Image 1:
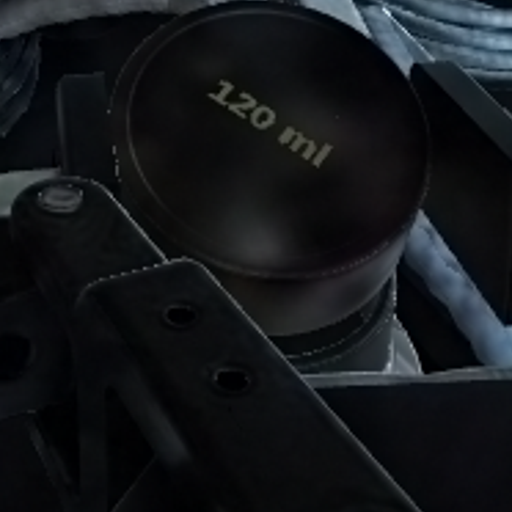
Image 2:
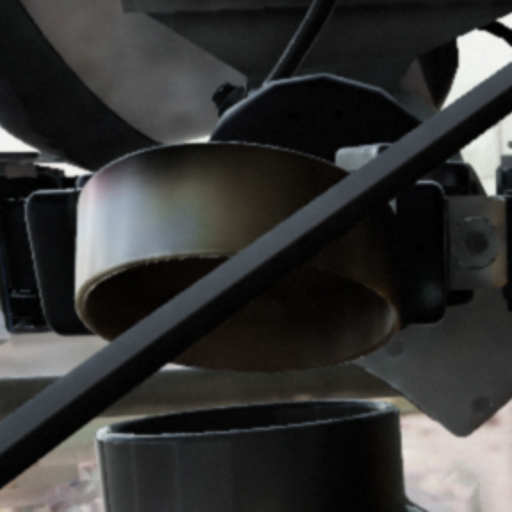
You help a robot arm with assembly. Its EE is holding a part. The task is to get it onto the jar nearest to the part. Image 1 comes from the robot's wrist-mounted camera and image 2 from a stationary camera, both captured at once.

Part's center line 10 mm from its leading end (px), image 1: [263, 146]
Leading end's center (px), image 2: [247, 323]

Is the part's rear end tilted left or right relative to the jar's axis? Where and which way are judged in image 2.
Right
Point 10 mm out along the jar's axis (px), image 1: [256, 203]
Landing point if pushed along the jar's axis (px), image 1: [252, 255]
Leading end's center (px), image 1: [255, 182]

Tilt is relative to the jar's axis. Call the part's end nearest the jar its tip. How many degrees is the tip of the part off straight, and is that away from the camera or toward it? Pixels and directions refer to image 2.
22°, toward the camera

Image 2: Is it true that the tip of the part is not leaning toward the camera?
No
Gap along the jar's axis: 13.9 mm
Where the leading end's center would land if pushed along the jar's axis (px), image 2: [255, 413]
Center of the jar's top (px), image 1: [253, 254]
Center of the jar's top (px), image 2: [253, 413]
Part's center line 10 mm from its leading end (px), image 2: [246, 263]
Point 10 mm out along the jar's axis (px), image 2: [248, 349]

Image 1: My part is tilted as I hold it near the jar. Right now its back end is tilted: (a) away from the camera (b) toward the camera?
b

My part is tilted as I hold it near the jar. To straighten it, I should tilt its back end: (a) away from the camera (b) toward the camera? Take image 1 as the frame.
a
